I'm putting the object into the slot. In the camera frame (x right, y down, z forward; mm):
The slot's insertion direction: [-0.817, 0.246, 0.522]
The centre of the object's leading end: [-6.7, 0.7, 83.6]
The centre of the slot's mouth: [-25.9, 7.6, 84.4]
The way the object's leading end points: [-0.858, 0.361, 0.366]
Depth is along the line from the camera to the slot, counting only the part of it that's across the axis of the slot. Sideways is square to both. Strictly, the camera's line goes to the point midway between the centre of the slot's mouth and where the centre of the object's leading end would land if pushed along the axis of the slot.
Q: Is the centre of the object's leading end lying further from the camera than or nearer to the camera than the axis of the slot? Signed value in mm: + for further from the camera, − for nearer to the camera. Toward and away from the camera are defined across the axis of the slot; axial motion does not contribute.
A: 9.9
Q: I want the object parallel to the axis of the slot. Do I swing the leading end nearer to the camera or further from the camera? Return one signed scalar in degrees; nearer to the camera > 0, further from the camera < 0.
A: -10
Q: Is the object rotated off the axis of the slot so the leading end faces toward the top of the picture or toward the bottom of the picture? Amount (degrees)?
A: down, 5 degrees
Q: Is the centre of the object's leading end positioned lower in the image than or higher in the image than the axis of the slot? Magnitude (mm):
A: higher, 0.9 mm
